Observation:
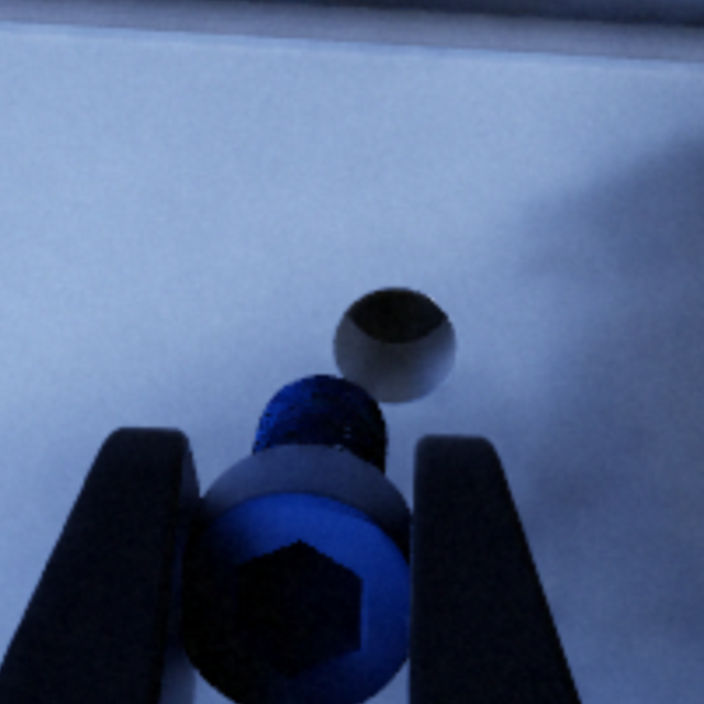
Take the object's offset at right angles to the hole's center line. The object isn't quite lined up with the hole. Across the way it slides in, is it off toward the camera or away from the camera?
toward
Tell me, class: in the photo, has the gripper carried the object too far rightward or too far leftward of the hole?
It has carried it too far leftward.
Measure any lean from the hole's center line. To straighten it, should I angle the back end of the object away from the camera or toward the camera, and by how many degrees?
Away from the camera, 3 degrees
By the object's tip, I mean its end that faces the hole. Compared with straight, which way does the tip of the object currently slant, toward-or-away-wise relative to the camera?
Away from the camera
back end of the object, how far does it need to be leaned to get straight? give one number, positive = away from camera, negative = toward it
+3°
